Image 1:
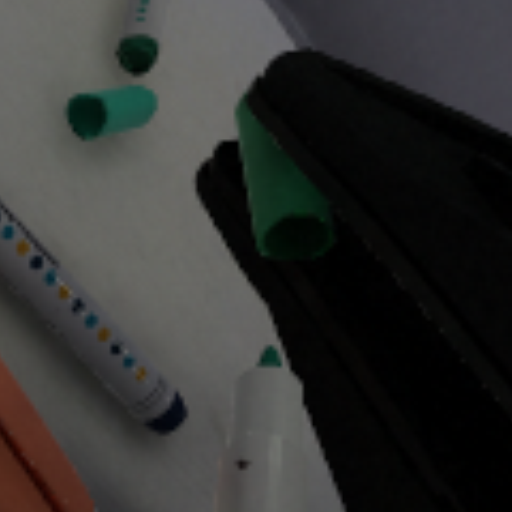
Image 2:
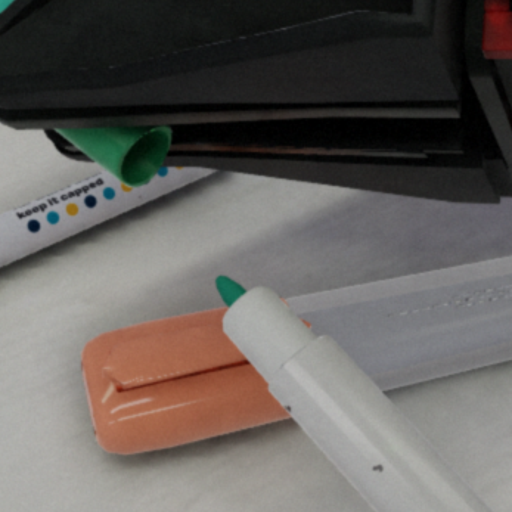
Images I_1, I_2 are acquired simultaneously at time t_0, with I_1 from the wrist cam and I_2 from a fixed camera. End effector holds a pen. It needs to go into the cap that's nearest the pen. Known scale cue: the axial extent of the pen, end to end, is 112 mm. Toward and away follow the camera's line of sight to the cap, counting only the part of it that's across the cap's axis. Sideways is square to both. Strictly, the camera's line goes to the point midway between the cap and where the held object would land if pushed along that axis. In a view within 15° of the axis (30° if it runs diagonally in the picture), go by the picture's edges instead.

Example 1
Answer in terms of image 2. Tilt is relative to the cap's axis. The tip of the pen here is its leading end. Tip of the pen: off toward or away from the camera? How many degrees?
Toward, 5°
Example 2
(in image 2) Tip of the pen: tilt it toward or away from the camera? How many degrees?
Away, 5°
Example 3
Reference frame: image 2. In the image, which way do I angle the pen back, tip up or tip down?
Tip down
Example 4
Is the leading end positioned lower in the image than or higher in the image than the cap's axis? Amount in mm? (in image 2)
8 mm lower
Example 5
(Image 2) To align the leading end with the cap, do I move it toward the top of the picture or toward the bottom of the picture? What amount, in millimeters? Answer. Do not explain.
8 mm up
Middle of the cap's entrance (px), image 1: (297, 237)
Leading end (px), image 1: (270, 347)
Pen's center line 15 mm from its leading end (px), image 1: (265, 437)
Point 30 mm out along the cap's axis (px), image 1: (326, 398)
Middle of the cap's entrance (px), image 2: (145, 157)
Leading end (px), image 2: (217, 277)
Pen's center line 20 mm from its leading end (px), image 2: (305, 373)
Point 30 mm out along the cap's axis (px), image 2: (282, 262)
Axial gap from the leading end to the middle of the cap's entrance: 23 mm
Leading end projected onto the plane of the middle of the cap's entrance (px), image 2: (116, 195)
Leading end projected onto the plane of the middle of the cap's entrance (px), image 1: (251, 226)
